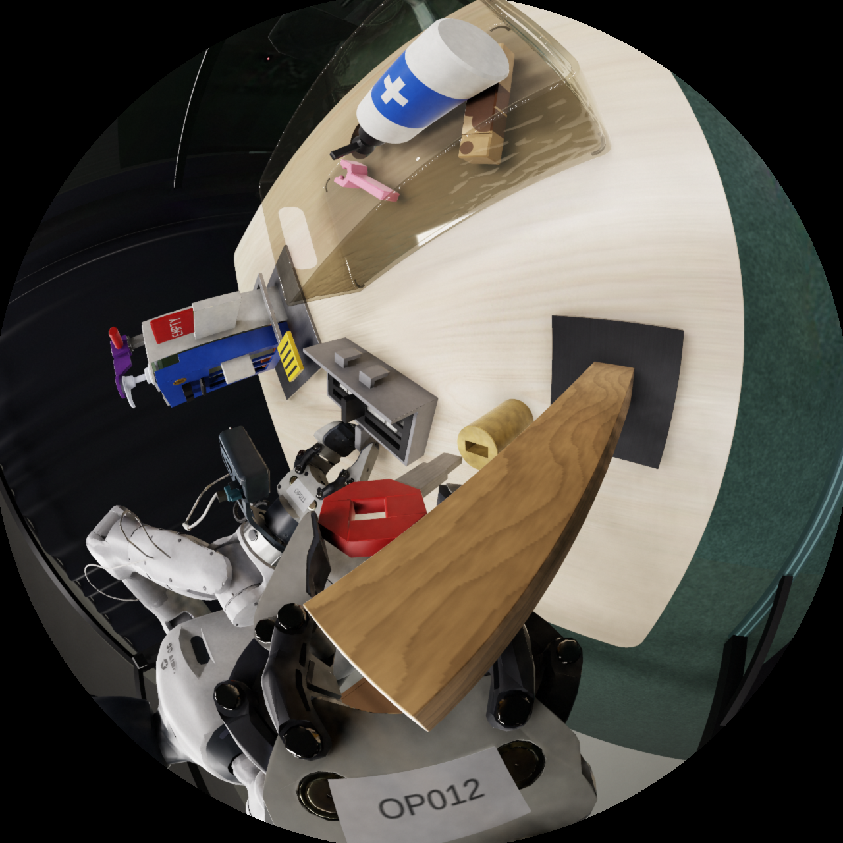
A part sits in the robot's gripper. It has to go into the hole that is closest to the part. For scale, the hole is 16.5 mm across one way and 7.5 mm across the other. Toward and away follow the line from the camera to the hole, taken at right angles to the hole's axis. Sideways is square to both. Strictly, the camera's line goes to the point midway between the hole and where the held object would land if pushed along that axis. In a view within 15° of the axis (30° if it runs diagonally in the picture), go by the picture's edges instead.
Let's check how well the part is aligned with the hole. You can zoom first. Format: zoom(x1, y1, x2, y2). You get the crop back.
zoom(360, 380, 520, 540)
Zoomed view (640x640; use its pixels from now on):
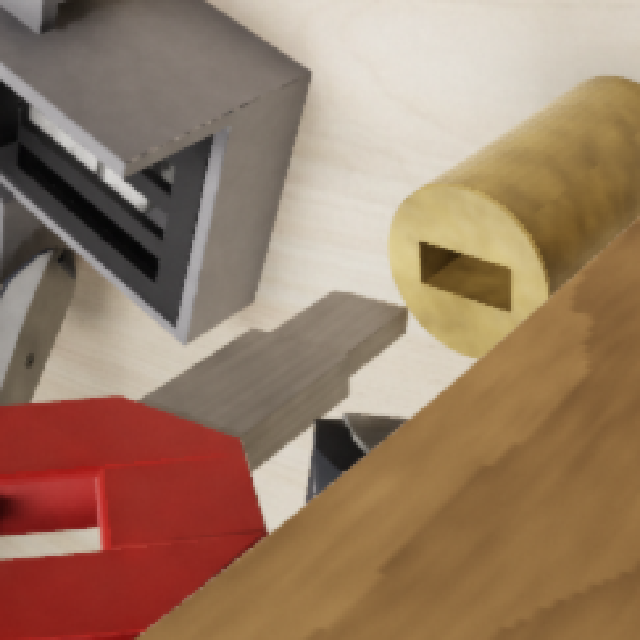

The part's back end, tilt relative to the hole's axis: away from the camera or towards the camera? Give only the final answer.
Towards

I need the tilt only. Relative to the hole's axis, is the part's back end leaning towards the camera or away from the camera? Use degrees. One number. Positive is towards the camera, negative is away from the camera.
+10

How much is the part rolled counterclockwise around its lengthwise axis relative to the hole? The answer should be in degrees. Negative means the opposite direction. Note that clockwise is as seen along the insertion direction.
+1

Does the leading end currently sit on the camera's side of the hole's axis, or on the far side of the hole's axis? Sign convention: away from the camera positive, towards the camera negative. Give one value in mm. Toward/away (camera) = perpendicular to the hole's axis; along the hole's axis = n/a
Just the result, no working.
0.0
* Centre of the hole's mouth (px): [464, 276]
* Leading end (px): [378, 304]
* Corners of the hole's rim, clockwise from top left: [418, 240], [511, 268], [511, 312], [420, 283]
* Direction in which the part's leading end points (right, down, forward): [0.59, -0.28, 0.76]
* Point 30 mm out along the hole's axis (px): [337, 373]
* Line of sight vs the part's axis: 39 degrees
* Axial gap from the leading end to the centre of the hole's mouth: 17.0 mm
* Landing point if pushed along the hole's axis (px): [447, 253]
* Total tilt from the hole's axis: 10 degrees
